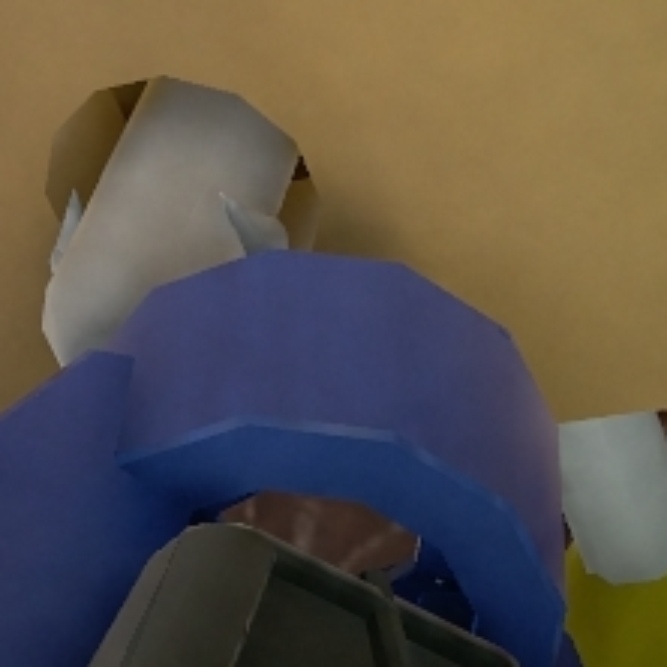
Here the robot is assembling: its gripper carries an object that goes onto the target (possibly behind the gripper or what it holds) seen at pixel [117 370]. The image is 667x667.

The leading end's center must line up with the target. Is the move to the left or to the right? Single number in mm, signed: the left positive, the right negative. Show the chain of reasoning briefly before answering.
Leading end at (313, 440), target at (117, 370)
Gap along the axis ≈ 2.8 mm
Pushed straight on, it lands at (325, 401)
Its miss has a component of 206.2 px to the right
Scale that way ≈ 21.51 px/mm
Offset = 206.2 / 21.51 = 9.6 mm
Answer: 9.6
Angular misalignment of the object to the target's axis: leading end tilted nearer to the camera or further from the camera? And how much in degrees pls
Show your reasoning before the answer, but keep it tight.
If it were straight, the object would be seen about 42° from end-on
It's seen about 39° from end-on
Its rear end leans 42 - 39 = 3° nearer to the camera, so its leading end points further from the camera
Answer: 3 deg further
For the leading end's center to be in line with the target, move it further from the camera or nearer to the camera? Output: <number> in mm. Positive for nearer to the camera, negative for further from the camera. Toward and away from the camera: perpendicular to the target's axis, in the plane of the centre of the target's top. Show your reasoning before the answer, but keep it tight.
Leading end at (313, 440), target at (117, 370)
Gap along the axis ≈ 2.8 mm
Pushed straight on, it lands at (325, 401)
Its miss has a component of 43.7 px nearer to the camera
Scale that way ≈ 16.15 px/mm
Offset = 43.7 / 16.15 = 2.7 mm
Answer: -2.7
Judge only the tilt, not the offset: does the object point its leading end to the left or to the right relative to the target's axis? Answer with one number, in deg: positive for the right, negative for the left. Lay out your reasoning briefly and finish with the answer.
Leading end at (313, 440)
10 mm back along its center line: (299, 591)
If it were straight, that would be at (267, 594)
The difference has a component of 28.6 px to the right
At about 24.31 px/mm, that's 28.6 / 24.31 = 1.2 mm
Its rear end leans asin(1.2 / 10) = 7° that way, so its leading end points to the left
Answer: -7
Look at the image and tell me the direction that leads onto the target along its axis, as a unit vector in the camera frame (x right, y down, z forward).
[0.28, -0.54, 0.80]
